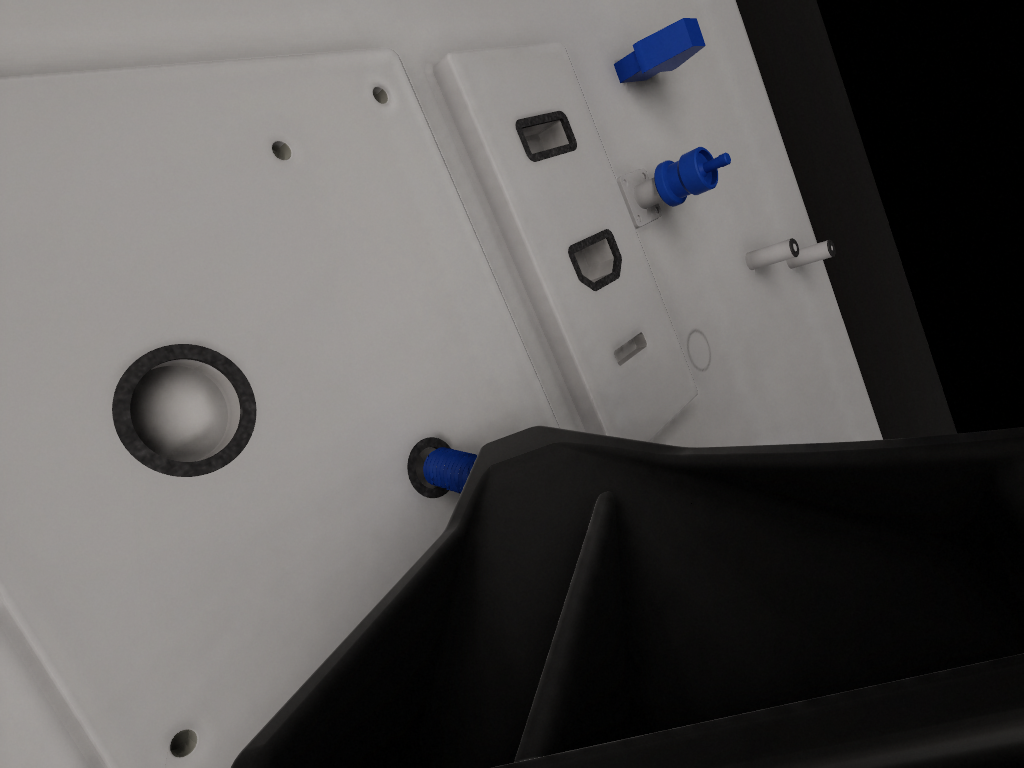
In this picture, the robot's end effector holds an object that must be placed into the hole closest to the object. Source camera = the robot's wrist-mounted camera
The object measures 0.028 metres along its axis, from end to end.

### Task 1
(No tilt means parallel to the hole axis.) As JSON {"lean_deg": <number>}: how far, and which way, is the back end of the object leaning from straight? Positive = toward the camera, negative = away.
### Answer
{"lean_deg": 3}

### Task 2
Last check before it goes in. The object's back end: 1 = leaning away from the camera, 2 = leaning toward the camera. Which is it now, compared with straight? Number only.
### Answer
2

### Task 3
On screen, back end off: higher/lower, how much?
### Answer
Lower, 12°

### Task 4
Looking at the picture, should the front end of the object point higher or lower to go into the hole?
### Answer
lower

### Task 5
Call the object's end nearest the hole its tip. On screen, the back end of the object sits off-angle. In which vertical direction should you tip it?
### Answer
Up
